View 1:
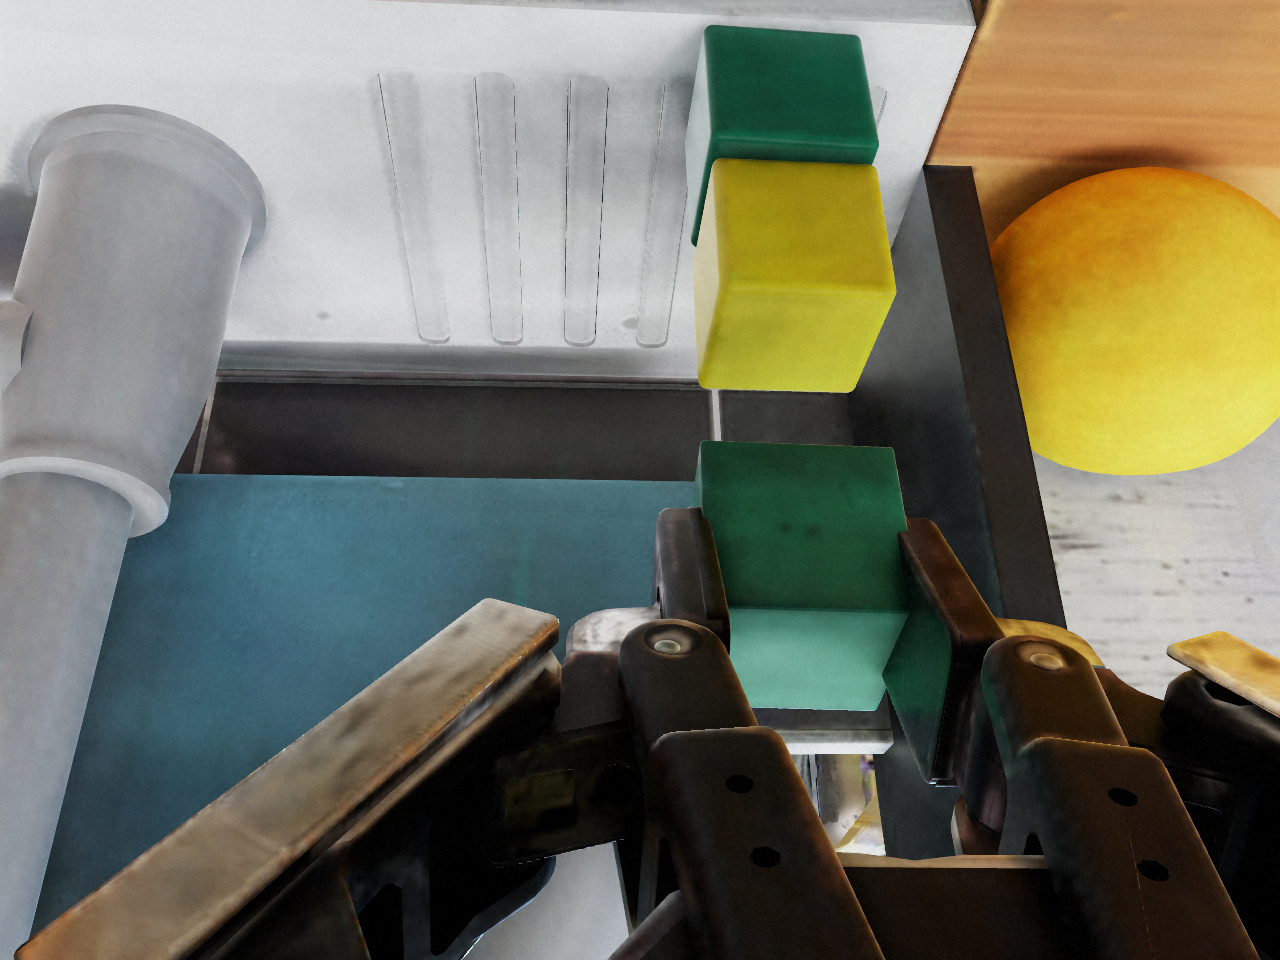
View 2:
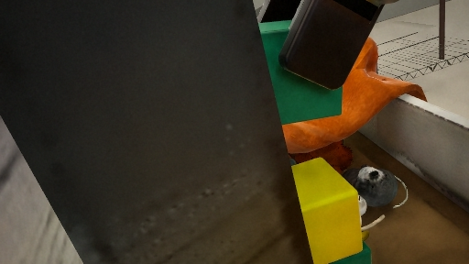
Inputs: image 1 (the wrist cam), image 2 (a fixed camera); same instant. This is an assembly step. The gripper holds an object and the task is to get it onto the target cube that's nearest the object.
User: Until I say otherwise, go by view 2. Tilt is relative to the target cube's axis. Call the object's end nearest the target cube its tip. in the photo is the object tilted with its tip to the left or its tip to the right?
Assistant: left

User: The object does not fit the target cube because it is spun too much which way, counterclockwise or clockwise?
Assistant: counterclockwise

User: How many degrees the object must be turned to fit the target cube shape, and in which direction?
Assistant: 2° clockwise

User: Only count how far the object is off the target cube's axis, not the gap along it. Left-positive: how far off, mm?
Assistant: 2.2 mm

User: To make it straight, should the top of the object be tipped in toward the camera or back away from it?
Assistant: It should be tipped 5 degrees in toward the camera.

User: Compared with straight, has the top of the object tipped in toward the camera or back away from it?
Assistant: It has tipped 5 degrees back away from the camera.

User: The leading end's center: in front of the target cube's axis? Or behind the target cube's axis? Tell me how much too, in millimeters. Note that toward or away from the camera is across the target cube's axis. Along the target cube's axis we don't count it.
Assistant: 3.4 mm behind

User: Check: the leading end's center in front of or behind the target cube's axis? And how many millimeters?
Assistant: 3.4 mm behind
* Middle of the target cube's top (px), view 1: [792, 347]
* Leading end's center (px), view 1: [783, 501]
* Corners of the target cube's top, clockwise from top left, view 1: [720, 290], [898, 296], [854, 396], [698, 392]
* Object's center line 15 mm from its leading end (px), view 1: [790, 579]
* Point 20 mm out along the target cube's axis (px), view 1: [802, 447]
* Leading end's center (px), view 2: [283, 109]
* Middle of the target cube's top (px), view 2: [302, 182]
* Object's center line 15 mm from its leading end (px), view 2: [282, 68]
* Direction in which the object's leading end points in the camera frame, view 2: [0.07, 0.93, 0.36]
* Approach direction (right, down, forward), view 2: [0.22, 0.88, 0.42]
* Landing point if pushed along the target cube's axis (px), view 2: [296, 178]
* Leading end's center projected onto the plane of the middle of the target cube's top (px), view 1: [768, 350]
